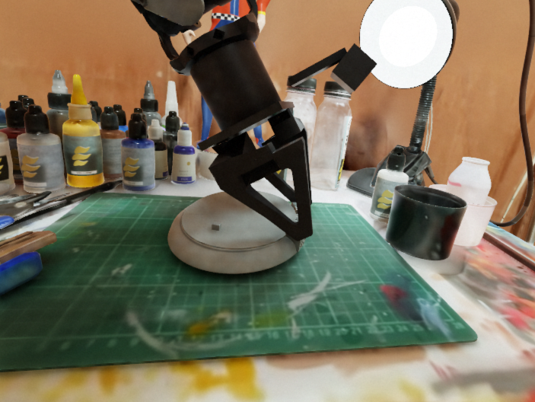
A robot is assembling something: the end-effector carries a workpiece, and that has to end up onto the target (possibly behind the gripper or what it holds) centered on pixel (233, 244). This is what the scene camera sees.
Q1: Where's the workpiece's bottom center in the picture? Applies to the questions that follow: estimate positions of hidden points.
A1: (242, 226)

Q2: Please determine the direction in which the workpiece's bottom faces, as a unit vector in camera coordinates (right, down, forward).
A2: [-0.12, 0.95, 0.27]

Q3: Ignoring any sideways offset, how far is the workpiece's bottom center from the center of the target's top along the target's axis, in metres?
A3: 0.0041 m

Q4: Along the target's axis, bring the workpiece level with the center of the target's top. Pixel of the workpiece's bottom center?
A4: (241, 230)

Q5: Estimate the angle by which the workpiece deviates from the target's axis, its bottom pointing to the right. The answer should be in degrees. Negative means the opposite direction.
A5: 0

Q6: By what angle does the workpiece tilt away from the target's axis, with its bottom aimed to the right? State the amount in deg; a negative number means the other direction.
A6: 0

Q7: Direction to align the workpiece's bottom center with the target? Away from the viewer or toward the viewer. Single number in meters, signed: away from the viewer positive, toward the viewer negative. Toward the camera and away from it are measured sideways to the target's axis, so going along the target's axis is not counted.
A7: -0.0267

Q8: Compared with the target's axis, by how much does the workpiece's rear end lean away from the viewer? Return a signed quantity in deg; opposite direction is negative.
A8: 1

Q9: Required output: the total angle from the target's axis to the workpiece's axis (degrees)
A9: 1
